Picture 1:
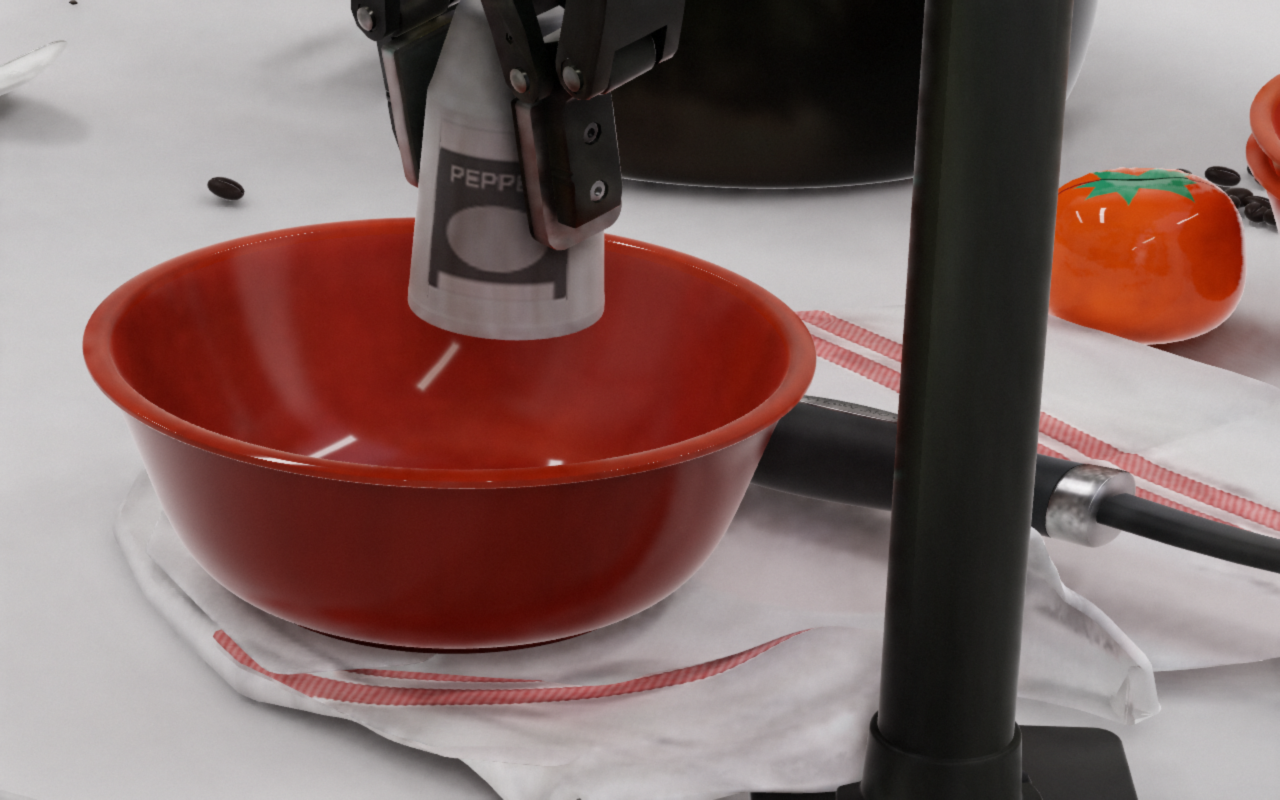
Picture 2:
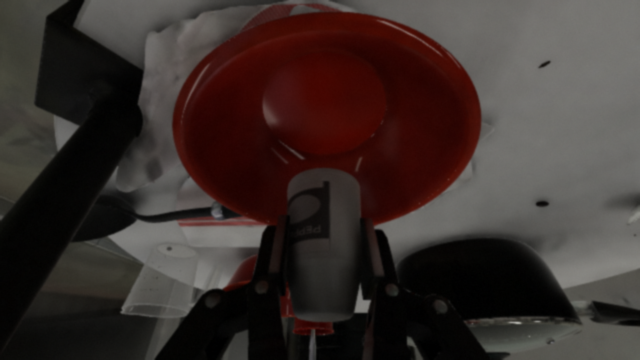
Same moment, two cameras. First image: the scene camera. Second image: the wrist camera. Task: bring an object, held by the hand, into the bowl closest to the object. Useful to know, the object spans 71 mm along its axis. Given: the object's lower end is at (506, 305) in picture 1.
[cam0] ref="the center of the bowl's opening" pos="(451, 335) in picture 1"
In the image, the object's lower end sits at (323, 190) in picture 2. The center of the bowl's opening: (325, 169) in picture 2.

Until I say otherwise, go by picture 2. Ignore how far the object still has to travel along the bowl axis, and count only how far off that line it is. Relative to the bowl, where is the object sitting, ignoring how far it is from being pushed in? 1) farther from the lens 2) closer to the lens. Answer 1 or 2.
1
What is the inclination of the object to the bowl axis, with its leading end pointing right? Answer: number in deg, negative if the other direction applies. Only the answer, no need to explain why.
1
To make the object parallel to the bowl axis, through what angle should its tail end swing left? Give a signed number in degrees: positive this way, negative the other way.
-1
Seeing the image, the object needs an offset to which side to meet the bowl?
The right
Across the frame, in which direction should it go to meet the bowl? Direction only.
right
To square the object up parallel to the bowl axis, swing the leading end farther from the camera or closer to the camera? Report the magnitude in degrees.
1 degree farther
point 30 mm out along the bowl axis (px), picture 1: (454, 208)
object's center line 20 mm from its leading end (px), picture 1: (509, 221)
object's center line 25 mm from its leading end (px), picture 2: (323, 226)
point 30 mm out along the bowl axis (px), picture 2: (327, 214)
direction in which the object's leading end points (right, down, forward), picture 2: [0.01, -0.80, 0.60]
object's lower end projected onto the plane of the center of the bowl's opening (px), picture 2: (323, 185)
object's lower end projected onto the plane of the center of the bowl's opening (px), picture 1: (505, 321)
